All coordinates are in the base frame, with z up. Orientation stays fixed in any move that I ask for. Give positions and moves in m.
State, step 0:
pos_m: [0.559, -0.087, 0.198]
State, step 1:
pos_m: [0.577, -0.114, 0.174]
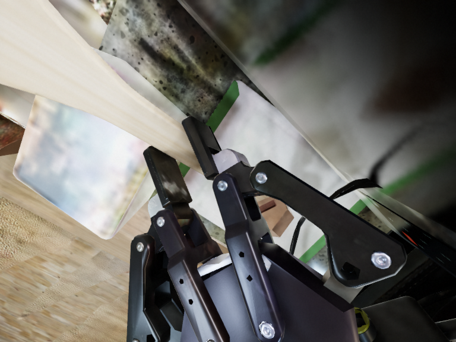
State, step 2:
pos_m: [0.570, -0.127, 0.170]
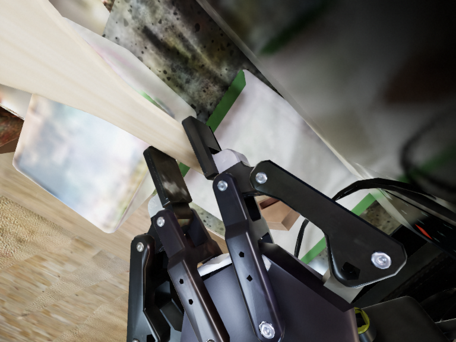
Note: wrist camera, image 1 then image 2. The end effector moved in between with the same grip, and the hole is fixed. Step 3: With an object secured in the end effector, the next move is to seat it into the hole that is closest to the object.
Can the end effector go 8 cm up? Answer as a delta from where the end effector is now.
[0.000, 0.000, 0.080]
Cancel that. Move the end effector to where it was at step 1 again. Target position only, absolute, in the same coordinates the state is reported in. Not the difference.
[0.577, -0.114, 0.174]
